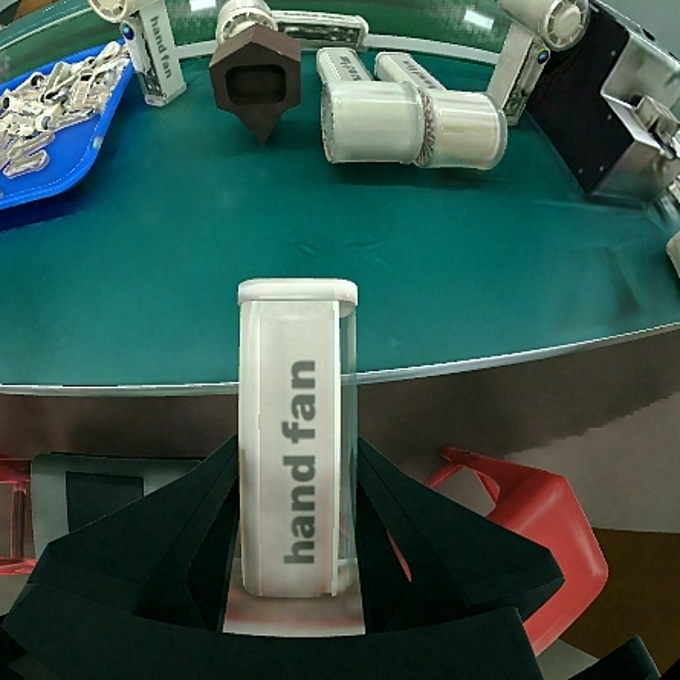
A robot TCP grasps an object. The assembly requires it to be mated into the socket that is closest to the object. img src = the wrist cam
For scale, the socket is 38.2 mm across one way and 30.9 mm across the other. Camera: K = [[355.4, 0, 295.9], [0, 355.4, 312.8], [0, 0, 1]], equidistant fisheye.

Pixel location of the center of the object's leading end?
x=297, y=290
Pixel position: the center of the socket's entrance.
x=256, y=85
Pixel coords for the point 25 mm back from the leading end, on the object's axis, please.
x=297, y=366
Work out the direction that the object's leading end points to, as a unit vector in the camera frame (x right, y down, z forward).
[0.00, -0.98, 0.20]
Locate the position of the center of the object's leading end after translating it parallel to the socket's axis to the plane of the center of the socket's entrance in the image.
x=296, y=65
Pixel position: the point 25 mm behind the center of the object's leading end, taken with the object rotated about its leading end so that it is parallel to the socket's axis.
x=297, y=363
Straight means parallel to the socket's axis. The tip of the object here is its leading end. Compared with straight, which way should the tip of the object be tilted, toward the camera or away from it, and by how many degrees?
Away from the camera, 12°
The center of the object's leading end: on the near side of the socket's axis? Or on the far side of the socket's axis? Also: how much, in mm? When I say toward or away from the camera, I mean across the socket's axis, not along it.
16.9 mm to the near side
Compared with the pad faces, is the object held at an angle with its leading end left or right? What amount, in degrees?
2° left
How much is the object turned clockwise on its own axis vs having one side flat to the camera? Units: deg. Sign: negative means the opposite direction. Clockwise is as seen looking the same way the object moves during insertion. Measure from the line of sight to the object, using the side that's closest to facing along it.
0
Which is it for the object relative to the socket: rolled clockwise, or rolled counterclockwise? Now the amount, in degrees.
1° clockwise
